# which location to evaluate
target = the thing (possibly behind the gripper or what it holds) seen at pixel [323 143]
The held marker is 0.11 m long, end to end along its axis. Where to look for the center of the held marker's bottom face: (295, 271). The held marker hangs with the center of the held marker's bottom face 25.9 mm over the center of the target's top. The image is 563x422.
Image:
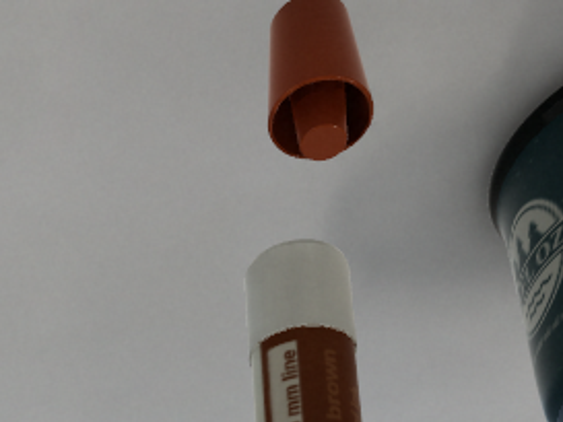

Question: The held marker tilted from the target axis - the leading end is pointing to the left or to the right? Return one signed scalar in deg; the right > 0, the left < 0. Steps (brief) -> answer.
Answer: Leading end at (295, 271)
20 mm back along its center line: (304, 372)
If it were straight, that would be at (306, 370)
The difference has a component of 2.3 px to the left
At about 6.25 px/mm, that's 2.3 / 6.25 = 0.4 mm
Its rear end leans asin(0.4 / 20) = 1° that way, so its leading end points to the right
Final answer: 1
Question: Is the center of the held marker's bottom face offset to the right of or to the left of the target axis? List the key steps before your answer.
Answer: Leading end at (295, 271), target at (323, 143)
Gap along the axis ≈ 25.9 mm
Pushed straight on, it lands at (282, 153)
Its miss has a component of 41.6 px to the left
Scale that way ≈ 5.77 px/mm
Offset = 41.6 / 5.77 = 7.2 mm
Final answer: left
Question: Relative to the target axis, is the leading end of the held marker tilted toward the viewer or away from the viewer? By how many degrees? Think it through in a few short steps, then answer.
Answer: If it were straight, the held marker would be seen about 52° from end-on
It's seen about 54° from end-on
Its rear end leans 54 - 52 = 2° away from the viewer, so its leading end points toward the viewer
Final answer: toward, 2 deg
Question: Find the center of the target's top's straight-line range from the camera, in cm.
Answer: 20.3 cm
